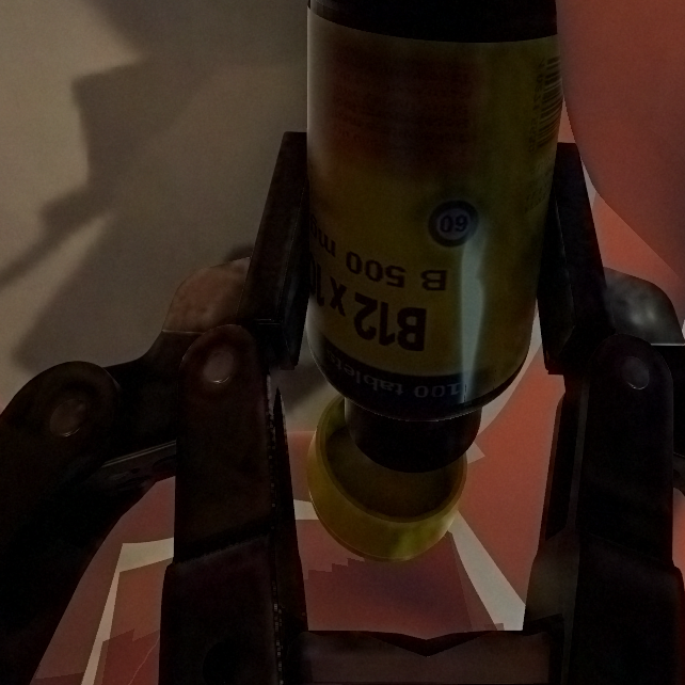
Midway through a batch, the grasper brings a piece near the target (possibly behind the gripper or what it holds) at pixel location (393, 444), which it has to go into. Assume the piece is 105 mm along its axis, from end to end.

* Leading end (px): (413, 405)
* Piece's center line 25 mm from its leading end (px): (419, 314)
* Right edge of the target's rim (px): (458, 474)
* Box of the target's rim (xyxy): [325, 386, 458, 516]
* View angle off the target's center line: 43°
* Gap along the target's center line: 22.9 mm
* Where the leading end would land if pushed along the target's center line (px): (387, 482)
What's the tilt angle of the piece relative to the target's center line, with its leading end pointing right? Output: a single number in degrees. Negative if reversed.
12
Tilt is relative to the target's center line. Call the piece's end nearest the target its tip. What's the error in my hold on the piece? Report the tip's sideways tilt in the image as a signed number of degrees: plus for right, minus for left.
12°
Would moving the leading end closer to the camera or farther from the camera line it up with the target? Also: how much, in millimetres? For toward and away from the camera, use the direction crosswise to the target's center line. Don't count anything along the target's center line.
10.0 mm farther
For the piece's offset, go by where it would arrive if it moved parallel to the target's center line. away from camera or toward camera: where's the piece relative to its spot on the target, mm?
toward camera, 10.0 mm
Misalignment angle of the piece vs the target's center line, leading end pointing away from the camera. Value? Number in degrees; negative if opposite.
6
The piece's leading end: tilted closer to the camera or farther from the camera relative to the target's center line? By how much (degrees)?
6° farther
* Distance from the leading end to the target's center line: 10.1 mm
